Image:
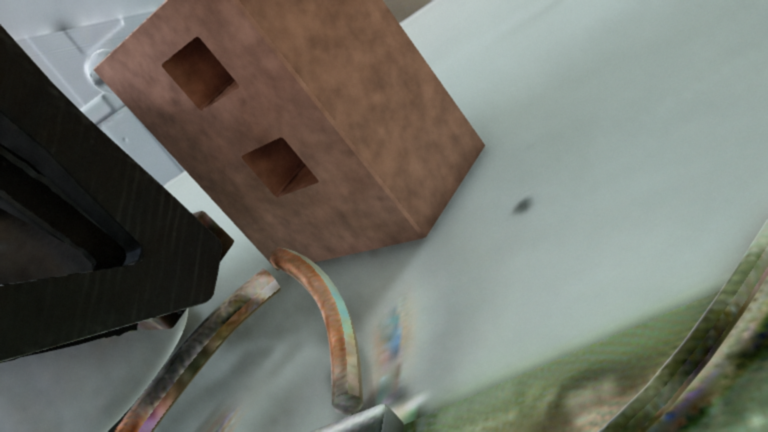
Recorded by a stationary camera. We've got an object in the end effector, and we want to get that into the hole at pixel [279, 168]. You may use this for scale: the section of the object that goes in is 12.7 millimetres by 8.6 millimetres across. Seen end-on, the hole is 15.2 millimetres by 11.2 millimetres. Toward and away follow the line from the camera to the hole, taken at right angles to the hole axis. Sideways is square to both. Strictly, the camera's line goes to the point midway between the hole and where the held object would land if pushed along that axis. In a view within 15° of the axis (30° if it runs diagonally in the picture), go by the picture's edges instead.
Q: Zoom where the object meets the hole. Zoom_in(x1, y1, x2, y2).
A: zoom_in(180, 100, 420, 340)
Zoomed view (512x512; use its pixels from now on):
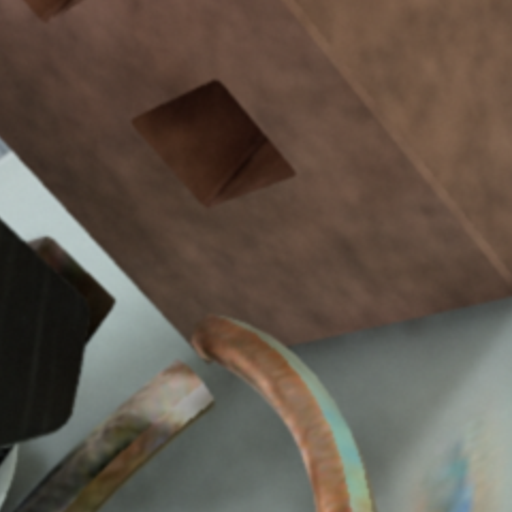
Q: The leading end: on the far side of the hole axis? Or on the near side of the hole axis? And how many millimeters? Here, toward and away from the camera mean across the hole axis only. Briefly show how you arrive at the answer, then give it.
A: Leading end at (51,275), hole at (211,146)
Gap along the axis ≈ 16.3 mm
Pushed straight in, it lands at (158,159)
Its miss has a component of 44.1 px to the far side
Scale that way ≈ 5.76 px/mm
Offset = 44.1 / 5.76 = 7.7 mm
So: far side, 7.7 mm
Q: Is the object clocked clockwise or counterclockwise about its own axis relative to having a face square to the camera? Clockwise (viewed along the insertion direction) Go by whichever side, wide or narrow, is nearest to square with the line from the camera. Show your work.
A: Across its leading end, its midline runs from (16,242) to (85,307)
Square to the camera, that would run from (11,245) to (91,304)
So it's rolled about 18° clockwise
So: clockwise
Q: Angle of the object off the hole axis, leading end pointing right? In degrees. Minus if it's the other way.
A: -4
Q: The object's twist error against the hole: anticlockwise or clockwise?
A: The twist error is clockwise.
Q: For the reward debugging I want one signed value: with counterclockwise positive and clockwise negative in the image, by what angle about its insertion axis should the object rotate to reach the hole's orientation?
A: 3°
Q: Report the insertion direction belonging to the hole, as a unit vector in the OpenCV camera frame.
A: [0.47, -0.66, 0.58]
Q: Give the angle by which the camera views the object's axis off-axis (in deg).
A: 65°
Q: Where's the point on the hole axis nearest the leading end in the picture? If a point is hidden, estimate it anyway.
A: (103,267)
